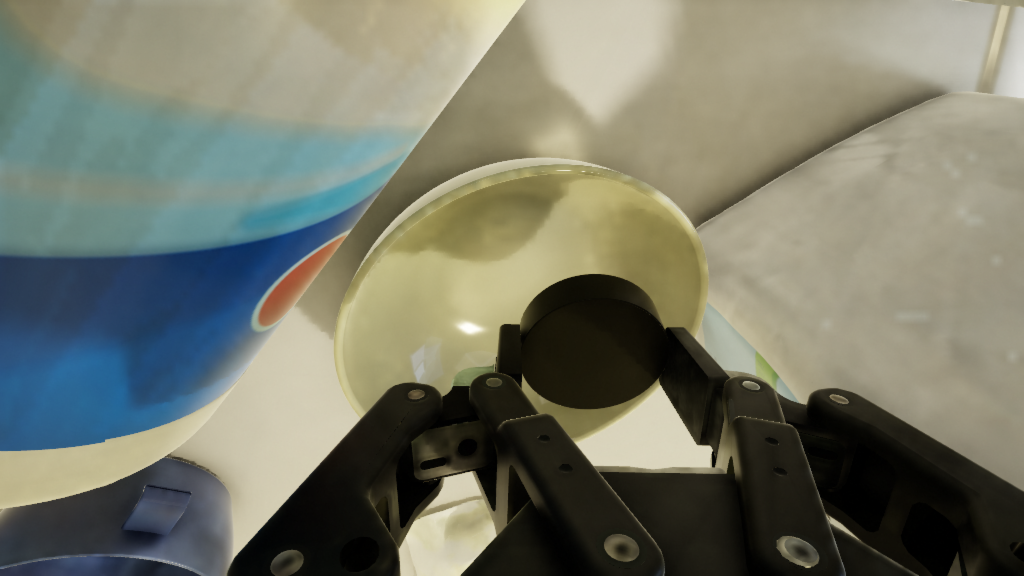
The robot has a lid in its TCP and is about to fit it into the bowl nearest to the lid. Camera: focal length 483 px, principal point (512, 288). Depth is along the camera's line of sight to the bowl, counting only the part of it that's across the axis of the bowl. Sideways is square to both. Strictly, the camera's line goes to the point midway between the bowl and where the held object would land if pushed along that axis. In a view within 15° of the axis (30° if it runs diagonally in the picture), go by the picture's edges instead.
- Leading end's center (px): (588, 331)
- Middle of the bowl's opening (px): (533, 346)
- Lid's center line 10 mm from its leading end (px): (592, 350)
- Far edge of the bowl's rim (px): (581, 437)
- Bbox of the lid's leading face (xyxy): [519, 273, 658, 380]
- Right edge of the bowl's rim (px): (702, 269)
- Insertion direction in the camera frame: [-0.23, -0.58, 0.78]
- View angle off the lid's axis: 40 deg
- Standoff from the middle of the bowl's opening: 9 mm
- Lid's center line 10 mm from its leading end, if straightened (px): (599, 351)
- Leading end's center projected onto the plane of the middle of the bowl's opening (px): (579, 315)
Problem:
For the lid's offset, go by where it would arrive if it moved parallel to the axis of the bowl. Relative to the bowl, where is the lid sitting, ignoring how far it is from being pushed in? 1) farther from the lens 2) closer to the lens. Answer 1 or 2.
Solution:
2
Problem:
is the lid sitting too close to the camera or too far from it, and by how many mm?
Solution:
too close to the camera, 5 mm
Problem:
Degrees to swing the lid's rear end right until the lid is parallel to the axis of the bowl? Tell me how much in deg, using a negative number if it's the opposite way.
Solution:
+12
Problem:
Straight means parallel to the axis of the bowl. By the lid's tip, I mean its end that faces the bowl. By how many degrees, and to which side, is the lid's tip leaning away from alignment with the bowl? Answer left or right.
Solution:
12 degrees, right
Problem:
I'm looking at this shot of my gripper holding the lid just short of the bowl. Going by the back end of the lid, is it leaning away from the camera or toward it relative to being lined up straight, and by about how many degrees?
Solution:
Toward the camera, 7°
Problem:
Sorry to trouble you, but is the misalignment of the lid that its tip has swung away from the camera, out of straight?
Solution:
Yes
